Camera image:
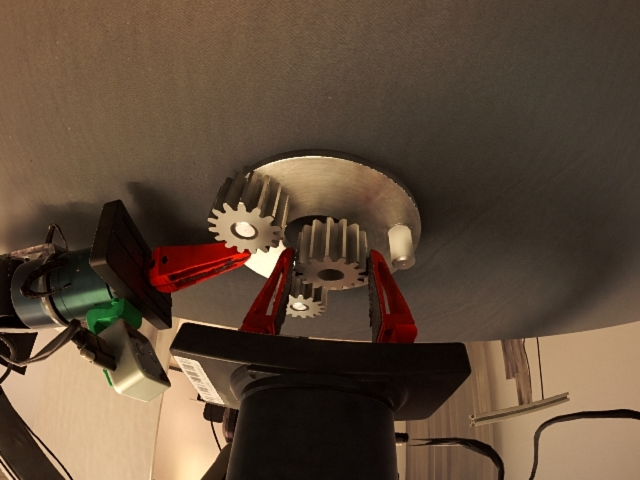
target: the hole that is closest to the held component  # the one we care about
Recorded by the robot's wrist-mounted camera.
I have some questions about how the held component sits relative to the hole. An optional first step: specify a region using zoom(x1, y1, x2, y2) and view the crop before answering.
zoom(260, 130, 430, 300)
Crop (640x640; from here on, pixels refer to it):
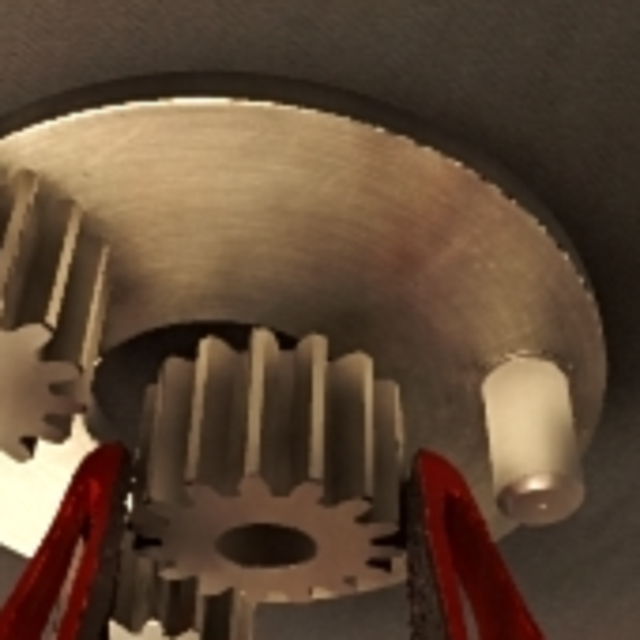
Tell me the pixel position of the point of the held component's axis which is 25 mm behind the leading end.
(266, 544)
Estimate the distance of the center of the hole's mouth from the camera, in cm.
19.3 cm
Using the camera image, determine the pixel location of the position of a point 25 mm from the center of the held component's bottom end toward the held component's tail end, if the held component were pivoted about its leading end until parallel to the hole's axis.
(268, 538)
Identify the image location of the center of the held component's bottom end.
(274, 408)
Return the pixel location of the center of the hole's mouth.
(222, 419)
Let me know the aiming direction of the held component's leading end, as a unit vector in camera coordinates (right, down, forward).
[0.07, -0.82, 0.56]
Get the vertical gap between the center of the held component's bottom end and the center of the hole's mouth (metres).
0.0086 m
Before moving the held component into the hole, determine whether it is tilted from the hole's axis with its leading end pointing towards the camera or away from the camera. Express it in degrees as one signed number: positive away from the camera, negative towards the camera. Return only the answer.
-4.3
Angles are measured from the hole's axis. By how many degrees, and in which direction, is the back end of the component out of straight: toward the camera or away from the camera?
4.3°, away from the camera
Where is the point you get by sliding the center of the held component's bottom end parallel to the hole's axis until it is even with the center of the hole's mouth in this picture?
(275, 369)
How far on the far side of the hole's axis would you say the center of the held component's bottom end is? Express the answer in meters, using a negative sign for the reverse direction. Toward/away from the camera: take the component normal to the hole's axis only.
-0.0146
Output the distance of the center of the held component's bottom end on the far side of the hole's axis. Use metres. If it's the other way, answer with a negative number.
-0.0146
